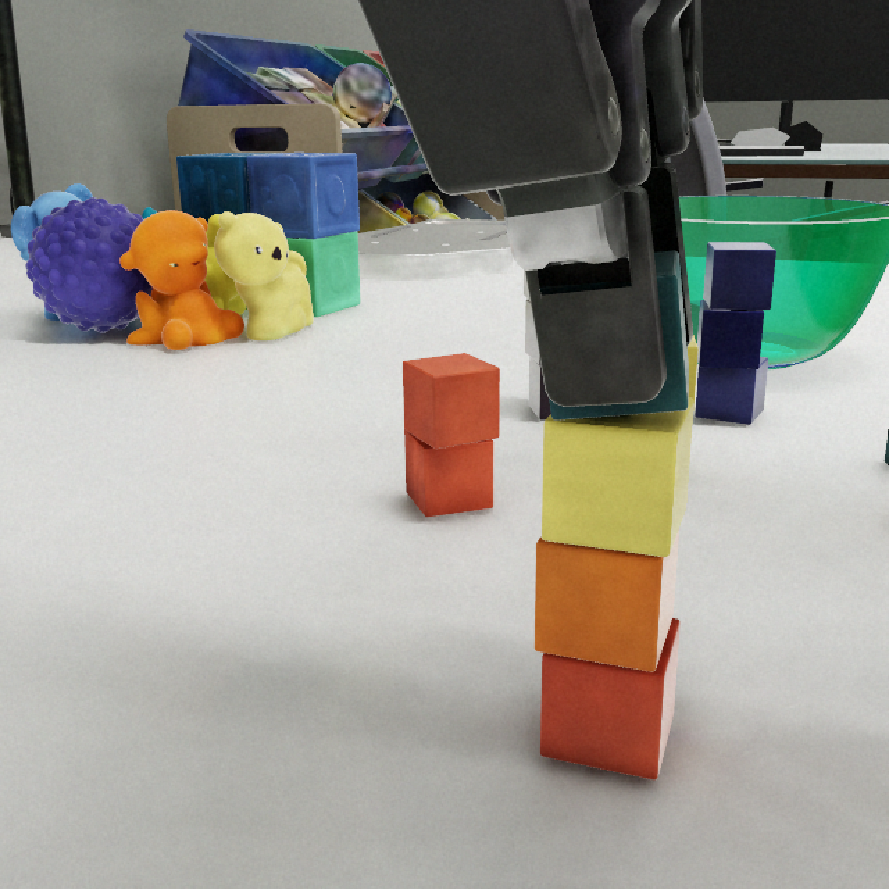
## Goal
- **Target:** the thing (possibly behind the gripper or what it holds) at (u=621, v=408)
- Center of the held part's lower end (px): [623, 395]
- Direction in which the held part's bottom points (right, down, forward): [0.16, 0.93, 0.34]
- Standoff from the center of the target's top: 2.7 mm
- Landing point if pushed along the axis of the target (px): [622, 408]
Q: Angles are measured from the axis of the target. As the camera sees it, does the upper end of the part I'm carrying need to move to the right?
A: Yes
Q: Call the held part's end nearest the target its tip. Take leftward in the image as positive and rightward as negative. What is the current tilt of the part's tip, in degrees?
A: -8°
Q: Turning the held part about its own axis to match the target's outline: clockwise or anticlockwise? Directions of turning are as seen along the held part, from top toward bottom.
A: Clockwise
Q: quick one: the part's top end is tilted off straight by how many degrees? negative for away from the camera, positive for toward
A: +3°
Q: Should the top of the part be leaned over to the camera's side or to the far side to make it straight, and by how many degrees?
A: To the far side, 3 degrees.
